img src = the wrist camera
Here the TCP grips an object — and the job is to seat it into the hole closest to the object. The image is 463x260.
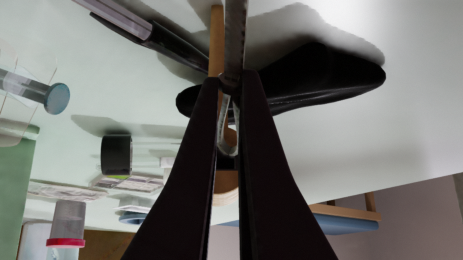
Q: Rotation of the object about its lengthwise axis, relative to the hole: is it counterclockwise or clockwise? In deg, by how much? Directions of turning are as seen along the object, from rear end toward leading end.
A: Clockwise, 19°

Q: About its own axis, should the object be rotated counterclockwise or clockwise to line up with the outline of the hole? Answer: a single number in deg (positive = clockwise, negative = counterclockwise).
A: -19

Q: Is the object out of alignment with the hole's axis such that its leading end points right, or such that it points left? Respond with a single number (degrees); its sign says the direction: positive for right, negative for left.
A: 0
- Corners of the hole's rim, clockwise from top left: [198, 148], [235, 148], [235, 168], [198, 168]
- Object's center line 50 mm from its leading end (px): [233, 57]
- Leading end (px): [229, 151]

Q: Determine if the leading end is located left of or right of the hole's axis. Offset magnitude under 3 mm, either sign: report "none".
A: Right
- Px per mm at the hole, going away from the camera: 2.7
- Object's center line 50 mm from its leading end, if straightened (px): [233, 81]
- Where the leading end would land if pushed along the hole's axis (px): [229, 157]

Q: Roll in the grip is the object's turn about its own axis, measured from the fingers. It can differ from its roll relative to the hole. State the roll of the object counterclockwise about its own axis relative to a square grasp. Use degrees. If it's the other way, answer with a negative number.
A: -17
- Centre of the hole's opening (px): [216, 158]

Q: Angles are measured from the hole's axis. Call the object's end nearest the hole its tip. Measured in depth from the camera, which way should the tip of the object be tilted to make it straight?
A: Away from the camera

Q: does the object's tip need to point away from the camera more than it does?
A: yes
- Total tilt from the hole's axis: 7°
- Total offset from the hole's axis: 4.4 mm
